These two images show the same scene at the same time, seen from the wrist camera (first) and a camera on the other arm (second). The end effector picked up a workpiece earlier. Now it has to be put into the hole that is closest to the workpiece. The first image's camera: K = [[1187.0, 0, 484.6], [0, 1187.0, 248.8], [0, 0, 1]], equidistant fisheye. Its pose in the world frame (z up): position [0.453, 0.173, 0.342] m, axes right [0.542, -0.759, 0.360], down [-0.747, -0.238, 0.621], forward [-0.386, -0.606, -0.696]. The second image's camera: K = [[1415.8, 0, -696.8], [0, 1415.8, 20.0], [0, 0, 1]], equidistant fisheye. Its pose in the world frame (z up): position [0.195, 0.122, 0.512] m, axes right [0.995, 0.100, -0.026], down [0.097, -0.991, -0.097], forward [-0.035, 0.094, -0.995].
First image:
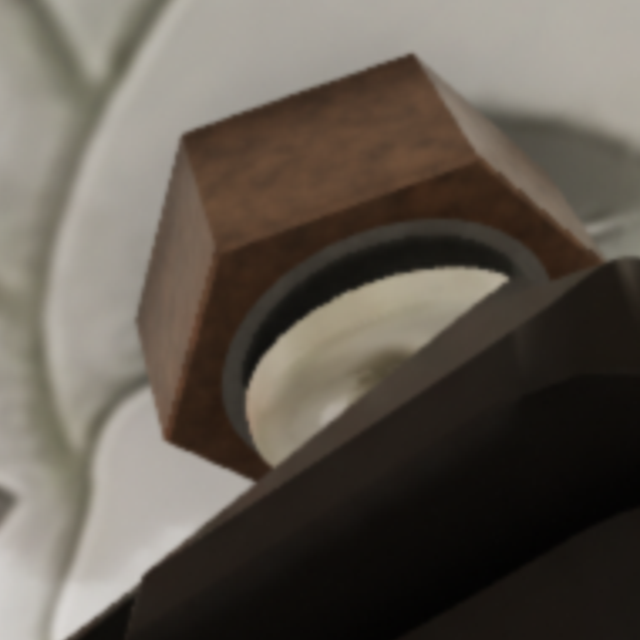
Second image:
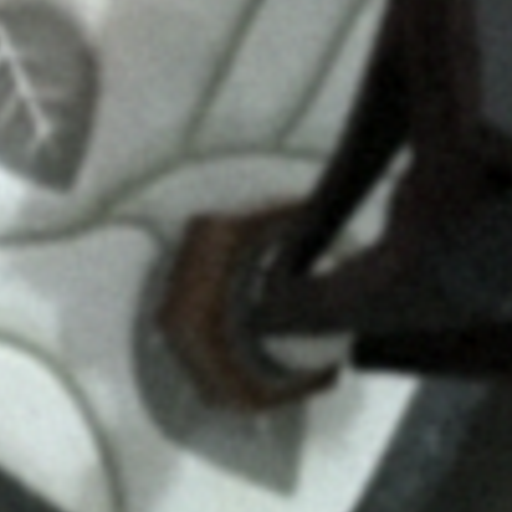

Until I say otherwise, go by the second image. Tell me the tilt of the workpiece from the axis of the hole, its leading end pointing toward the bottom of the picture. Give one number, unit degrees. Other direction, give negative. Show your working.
Leading end at [310, 294]
10 mm back along its center line: [334, 300]
If it were straight, that would be at [339, 297]
The difference has a component of 4.1 px toward the bottom of the picture
At about 5.04 px/mm, that's 4.1 / 5.04 = 0.8 mm
Its back end leans asin(0.8 / 10) = 5° that way, so its leading end points toward the top of the picture
Answer: -5
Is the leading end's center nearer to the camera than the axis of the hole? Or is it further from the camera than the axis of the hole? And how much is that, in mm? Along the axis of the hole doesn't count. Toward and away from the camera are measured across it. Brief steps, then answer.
The second image: leading end at [310, 294], hole at [289, 305]
The first image: leading end at [397, 367], hole at [394, 359]
Let g be the gap along the axis, d the offset away from the second image's camera, and s the offset downward in the second image
s ≈ -2.9 mm
In the second image it looks 4.3 mm out along the axis: 0.63 g + 0.78 d + 0.01 s = 4.3
In the first image it looks 0.9 mm out along the axis: 0.75 g - 0.4 d + 0.53 s = 0.9
Solving: g = 4.3 mm, d = 2.0 mm
Answer: 2.0 mm further
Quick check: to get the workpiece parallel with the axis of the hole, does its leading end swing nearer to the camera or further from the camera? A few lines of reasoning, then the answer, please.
Leading end at [310, 294]
10 mm back along its center line: [334, 300]
If it were straight, that would be at [339, 297]
The difference has a component of 4.4 px nearer to the camera
At about 3.48 px/mm, that's 4.4 / 3.48 = 1.3 mm
Its back end leans asin(1.3 / 10) = 7° that way, so its leading end points further from the camera
Answer: Nearer
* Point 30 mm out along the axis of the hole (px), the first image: [505, 601]
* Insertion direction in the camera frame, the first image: [-0.36, -0.62, 0.70]
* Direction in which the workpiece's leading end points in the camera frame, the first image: [-0.34, -0.73, 0.59]
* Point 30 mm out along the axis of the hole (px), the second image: [378, 317]
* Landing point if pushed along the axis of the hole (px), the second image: [298, 292]
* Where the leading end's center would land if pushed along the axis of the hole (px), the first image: [383, 337]
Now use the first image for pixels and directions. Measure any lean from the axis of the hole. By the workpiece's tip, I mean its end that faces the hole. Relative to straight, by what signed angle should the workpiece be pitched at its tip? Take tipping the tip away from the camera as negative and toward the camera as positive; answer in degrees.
-8°
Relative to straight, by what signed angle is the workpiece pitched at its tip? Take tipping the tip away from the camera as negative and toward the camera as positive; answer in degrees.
+8°
